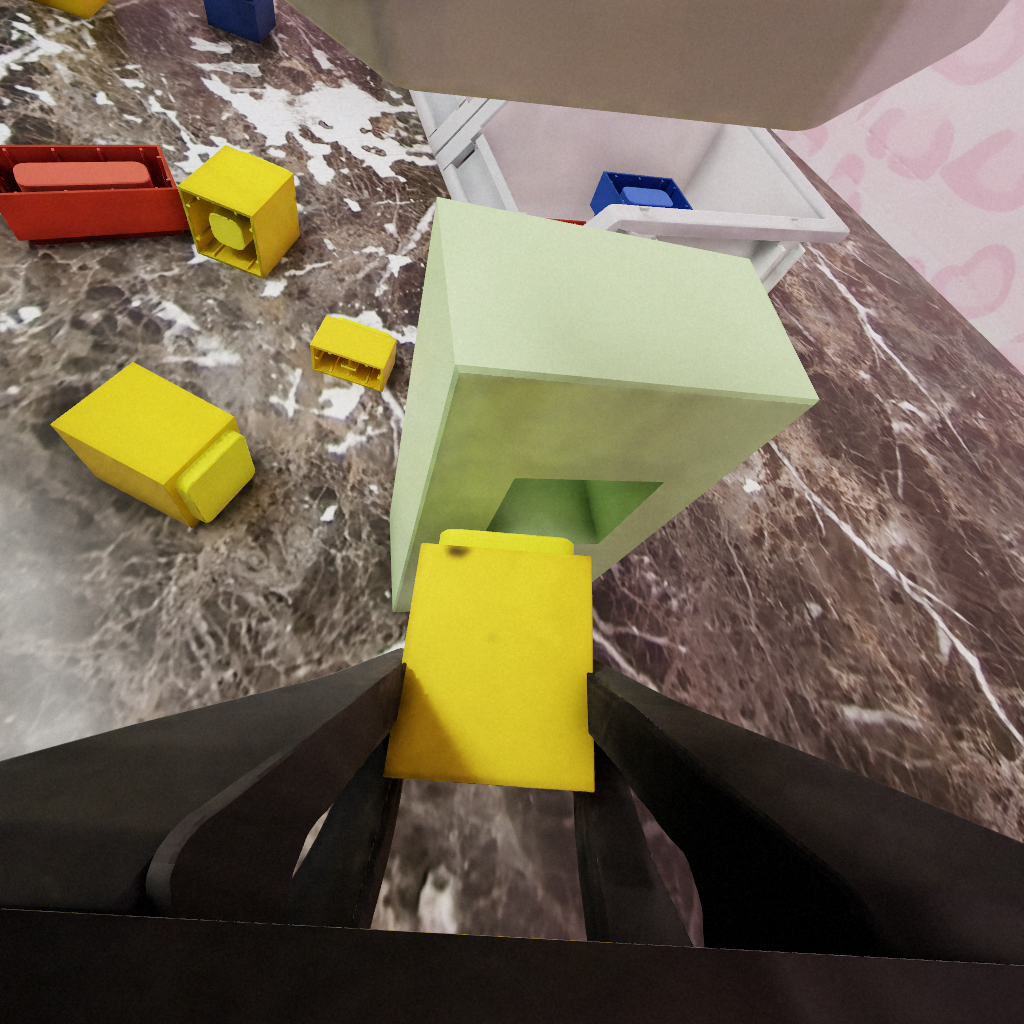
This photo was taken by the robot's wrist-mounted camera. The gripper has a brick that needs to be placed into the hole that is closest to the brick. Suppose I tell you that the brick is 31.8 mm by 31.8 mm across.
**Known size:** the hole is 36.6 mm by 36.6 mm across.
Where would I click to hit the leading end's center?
(505, 558)
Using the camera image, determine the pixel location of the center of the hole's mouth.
(563, 516)
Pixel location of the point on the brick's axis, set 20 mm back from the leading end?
(497, 651)
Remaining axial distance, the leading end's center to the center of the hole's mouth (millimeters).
14 mm
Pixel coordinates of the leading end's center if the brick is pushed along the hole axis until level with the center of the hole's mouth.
(497, 503)
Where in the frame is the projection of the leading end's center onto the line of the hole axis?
(573, 567)
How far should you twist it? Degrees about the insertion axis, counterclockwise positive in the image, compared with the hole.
-13
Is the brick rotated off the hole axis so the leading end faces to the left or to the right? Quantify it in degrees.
11° right
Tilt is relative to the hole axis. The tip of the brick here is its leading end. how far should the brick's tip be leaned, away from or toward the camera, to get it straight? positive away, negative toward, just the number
-4°
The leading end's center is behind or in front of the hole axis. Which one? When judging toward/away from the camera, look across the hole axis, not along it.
In front
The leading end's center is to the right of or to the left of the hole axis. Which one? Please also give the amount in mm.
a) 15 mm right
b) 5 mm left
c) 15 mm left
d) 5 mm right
c
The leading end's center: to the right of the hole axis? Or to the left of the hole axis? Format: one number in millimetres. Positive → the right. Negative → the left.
-15
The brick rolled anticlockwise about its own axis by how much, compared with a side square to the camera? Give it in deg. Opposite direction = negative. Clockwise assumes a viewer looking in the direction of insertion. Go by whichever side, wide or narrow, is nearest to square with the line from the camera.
-1
